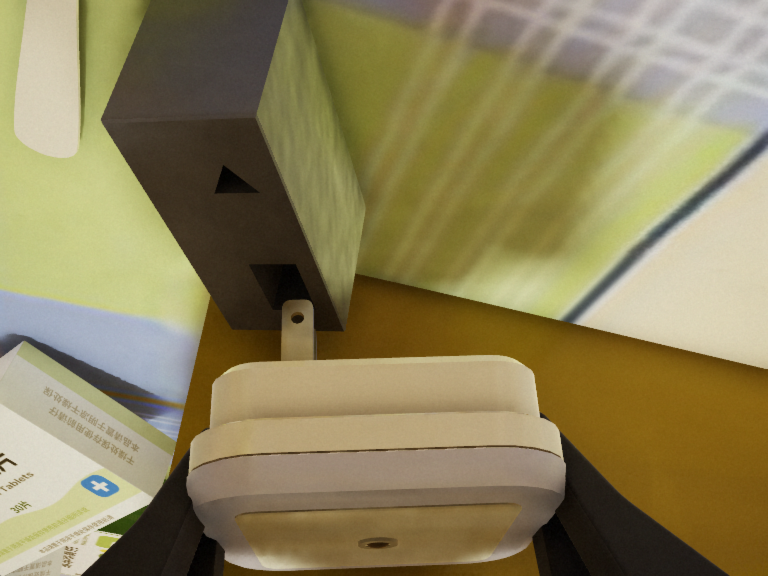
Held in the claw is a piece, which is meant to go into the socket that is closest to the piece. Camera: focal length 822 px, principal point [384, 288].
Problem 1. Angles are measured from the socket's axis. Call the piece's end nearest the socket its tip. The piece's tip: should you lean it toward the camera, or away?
away
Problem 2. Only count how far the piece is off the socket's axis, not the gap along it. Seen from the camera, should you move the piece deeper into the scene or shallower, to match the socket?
Shallower
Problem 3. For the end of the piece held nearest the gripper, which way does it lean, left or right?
right
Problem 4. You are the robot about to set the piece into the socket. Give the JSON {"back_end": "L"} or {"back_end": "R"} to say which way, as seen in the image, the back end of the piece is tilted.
{"back_end": "R"}
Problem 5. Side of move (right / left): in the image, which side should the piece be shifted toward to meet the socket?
Left
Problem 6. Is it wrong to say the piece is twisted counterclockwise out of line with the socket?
Yes
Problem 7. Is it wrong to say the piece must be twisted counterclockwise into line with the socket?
No
